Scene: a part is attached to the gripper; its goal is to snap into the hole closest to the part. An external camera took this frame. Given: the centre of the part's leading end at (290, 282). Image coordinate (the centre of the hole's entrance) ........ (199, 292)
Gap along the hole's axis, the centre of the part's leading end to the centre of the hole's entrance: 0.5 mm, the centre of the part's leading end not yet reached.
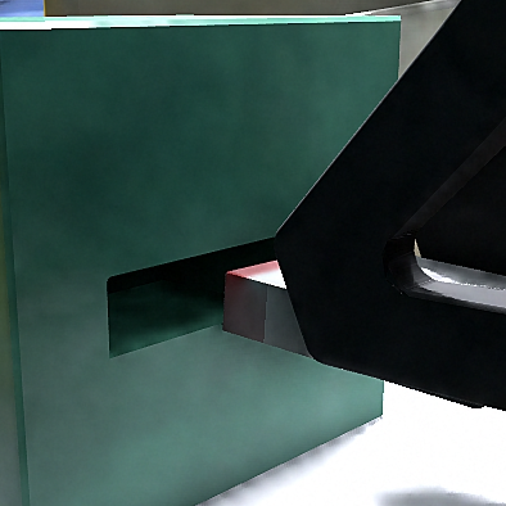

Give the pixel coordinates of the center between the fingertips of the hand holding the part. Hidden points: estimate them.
(366, 273)
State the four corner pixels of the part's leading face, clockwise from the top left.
(223, 271), (353, 240), (348, 292), (220, 329)
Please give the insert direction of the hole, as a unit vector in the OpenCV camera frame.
[-0.75, -0.21, 0.63]
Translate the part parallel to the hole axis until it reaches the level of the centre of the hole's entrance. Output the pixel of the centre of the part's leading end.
(287, 282)
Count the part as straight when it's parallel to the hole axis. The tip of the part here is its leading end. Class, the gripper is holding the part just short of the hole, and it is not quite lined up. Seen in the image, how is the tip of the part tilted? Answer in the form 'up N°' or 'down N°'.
up 3°
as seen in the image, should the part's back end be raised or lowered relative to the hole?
it should be raised.
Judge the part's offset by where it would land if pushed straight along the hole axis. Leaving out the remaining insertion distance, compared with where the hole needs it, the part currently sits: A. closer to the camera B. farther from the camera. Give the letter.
B
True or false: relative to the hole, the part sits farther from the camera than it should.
True
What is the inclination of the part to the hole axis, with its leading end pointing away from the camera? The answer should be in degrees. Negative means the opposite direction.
-1
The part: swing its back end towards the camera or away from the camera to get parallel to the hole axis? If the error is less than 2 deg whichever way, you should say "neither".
neither
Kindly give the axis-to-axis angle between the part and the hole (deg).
3 deg
